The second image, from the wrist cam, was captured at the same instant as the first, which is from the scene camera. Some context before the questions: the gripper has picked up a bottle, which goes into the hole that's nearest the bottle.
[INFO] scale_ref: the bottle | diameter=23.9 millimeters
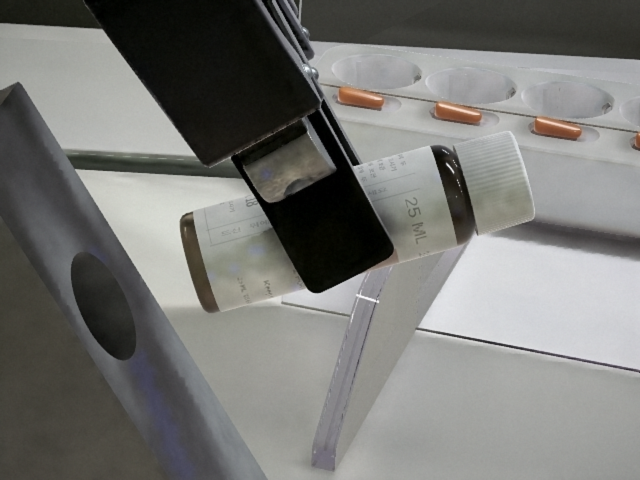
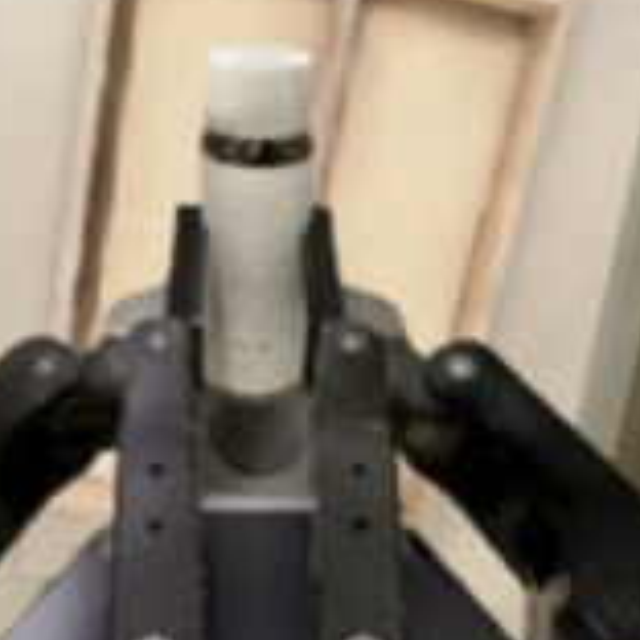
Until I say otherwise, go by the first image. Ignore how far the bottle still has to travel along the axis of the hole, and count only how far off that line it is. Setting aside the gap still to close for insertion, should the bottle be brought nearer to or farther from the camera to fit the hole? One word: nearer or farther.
nearer

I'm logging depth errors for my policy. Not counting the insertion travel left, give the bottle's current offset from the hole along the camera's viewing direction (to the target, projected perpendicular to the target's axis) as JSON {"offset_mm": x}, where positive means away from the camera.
{"offset_mm": 6.2}

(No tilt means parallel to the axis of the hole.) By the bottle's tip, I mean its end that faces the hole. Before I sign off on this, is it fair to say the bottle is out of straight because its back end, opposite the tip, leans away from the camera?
Yes

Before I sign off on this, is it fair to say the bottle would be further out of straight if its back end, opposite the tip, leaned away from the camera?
Yes

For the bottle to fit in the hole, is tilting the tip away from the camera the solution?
Yes

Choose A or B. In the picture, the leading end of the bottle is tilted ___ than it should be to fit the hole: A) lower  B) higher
B

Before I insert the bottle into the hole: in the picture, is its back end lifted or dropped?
Dropped
